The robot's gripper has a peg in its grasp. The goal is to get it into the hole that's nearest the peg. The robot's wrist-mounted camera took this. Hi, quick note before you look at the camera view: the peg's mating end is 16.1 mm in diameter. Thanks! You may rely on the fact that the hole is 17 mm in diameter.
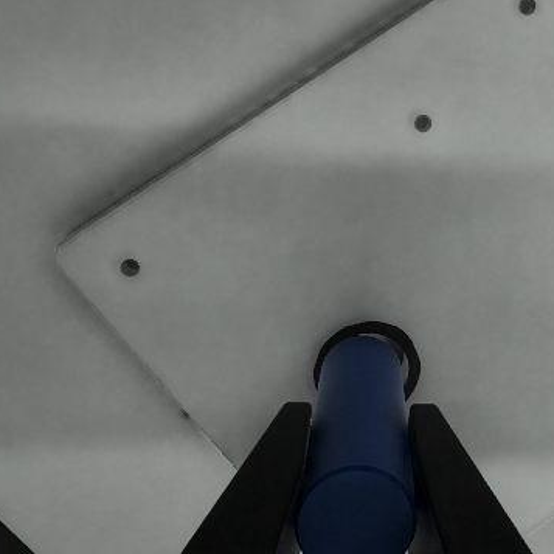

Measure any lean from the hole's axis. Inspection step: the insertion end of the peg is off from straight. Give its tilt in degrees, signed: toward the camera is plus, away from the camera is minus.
-5°
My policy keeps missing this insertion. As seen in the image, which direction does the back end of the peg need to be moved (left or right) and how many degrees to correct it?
Right, 4 degrees
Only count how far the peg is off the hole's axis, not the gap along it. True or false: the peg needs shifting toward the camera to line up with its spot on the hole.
False
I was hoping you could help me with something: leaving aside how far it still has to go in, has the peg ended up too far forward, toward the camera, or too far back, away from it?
forward
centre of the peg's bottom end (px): (361, 373)
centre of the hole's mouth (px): (367, 372)
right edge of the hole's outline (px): (408, 364)
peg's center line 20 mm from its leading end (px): (360, 419)
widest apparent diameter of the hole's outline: 84 px
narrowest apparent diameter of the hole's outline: 75 px
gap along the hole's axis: 4.0 mm
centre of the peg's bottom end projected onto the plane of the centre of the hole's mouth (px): (360, 364)
